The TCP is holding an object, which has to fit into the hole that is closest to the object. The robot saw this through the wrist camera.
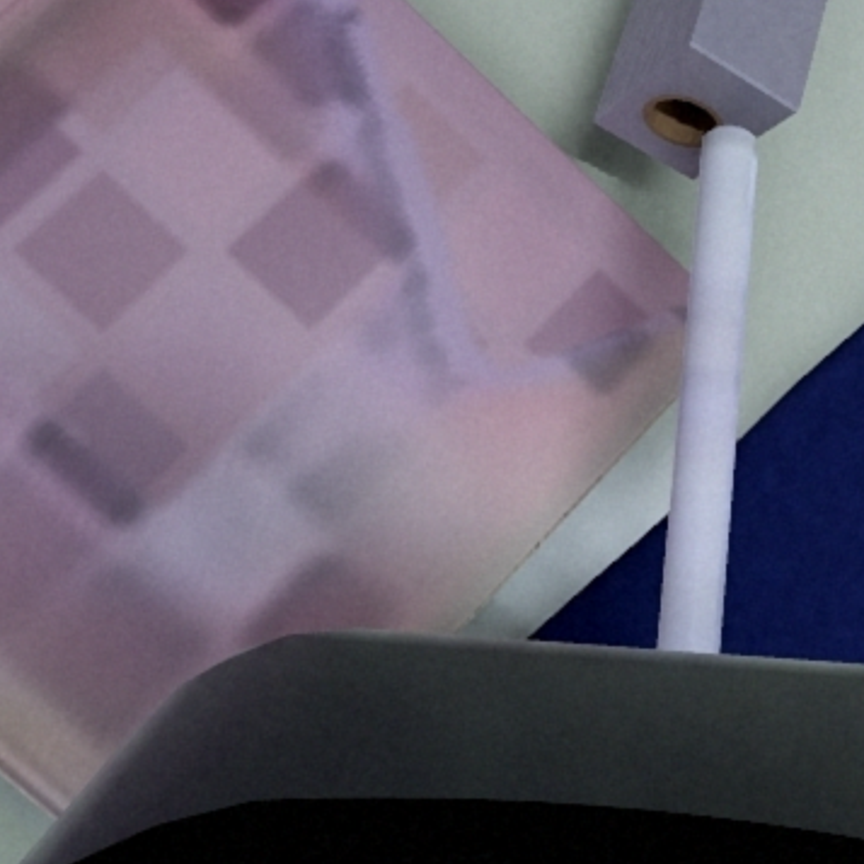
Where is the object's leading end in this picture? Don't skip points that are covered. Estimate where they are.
(731, 133)
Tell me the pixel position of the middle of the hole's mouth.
(683, 122)
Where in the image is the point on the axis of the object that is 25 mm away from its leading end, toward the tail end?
(715, 317)
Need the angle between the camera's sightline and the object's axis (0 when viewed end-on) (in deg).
65
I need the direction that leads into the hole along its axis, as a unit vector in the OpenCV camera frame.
[0.23, -0.88, 0.40]
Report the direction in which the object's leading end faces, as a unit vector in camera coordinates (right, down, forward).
[0.08, -0.96, 0.25]
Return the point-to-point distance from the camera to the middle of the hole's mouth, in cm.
18.3 cm
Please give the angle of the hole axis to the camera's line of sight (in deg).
56
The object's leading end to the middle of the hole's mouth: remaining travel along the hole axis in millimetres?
2.8 mm
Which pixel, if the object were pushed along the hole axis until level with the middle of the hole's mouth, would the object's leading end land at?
(736, 116)
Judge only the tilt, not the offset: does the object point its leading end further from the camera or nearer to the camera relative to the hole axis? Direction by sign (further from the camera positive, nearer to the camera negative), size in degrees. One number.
-9
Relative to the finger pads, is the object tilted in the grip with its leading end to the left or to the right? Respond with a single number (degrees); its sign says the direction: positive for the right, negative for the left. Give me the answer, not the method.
1
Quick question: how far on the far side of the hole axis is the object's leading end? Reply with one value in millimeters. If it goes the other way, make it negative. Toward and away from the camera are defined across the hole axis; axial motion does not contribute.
-4.7
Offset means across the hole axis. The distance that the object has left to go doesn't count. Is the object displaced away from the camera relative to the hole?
No
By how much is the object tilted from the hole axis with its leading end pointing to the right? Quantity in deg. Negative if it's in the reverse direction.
-10
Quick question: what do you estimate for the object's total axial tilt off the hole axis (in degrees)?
13
